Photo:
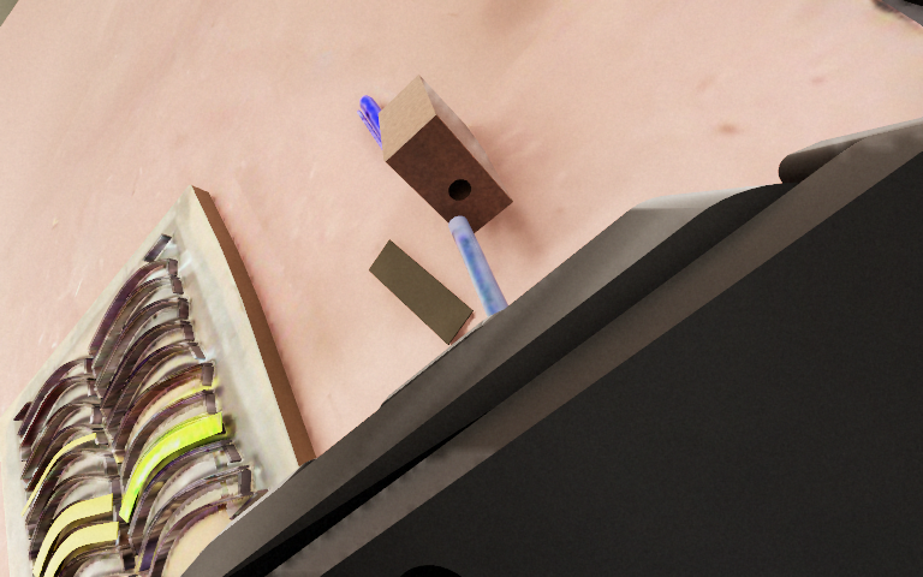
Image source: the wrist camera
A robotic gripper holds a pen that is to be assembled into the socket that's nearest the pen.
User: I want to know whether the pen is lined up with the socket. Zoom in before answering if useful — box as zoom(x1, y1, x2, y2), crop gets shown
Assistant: zoom(400, 170, 540, 310)
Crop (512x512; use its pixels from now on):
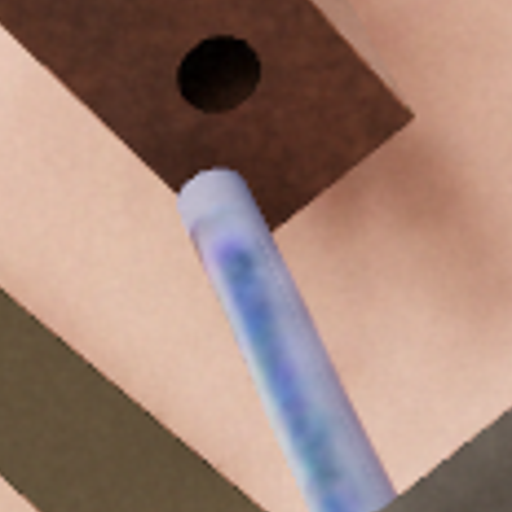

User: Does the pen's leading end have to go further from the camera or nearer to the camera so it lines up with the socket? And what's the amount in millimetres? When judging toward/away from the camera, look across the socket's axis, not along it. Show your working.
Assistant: Leading end at (212, 199), socket at (219, 74)
Gap along the axis ≈ 5.5 mm
Pushed straight in, it lands at (203, 174)
Its miss has a component of 87.5 px further from the camera
Scale that way ≈ 8.72 px/mm
Offset = 87.5 / 8.72 = 10.0 mm
Final answer: 10.0 mm nearer

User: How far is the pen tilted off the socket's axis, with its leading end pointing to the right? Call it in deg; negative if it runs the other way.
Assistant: -4

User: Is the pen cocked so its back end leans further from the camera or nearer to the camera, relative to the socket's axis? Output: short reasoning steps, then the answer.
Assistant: If it were straight, the pen would be seen about 31° from end-on
It's seen about 41° from end-on
Its back end leans 41 - 31 = 10° further from the camera, so its leading end points nearer to the camera
Final answer: further
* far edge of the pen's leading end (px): (221, 225)
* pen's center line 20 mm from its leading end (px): (273, 327)
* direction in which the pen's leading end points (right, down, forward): [-0.29, -0.69, 0.66]
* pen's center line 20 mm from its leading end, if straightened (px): (248, 304)
